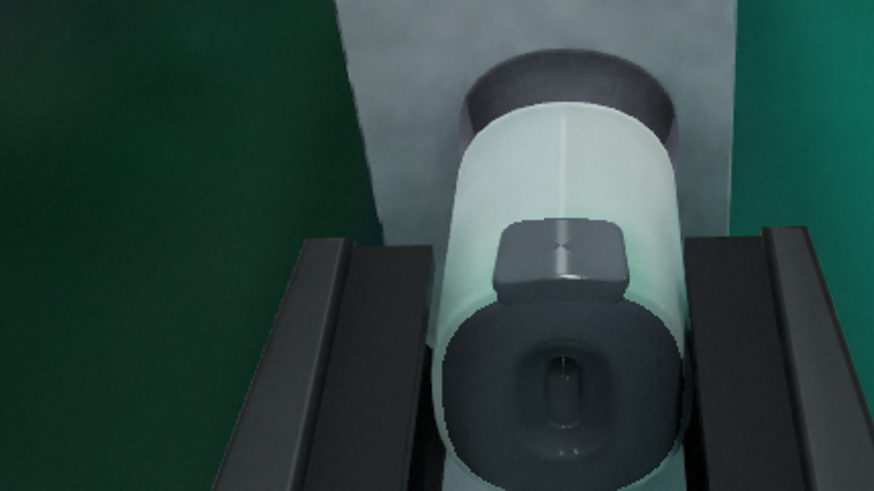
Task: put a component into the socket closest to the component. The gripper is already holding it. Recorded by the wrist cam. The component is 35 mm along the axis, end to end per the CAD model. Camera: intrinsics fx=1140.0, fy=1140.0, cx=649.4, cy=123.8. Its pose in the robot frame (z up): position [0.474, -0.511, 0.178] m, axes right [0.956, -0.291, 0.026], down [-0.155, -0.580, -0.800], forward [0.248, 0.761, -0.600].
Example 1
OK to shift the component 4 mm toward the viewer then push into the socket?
No. Tilt the component's tail end 8.4° away from the viewer, pivoting on its leading end. Then make that move, and push it straight in.

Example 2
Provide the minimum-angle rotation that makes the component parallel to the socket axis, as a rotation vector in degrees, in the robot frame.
[8, -2, -1]

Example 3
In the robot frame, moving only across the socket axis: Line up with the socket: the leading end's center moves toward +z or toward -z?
+z

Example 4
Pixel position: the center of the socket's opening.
(569, 149)

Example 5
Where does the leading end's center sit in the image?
(567, 206)

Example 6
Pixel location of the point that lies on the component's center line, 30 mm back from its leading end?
(564, 365)

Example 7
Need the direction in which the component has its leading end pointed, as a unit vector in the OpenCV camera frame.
[-0.05, -0.48, 0.88]

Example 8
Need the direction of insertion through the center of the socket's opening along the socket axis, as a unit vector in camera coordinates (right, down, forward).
[-0.03, -0.60, 0.80]

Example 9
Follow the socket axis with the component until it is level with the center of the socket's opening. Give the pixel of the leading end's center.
(568, 172)

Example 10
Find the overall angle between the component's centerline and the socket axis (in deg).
8.4°
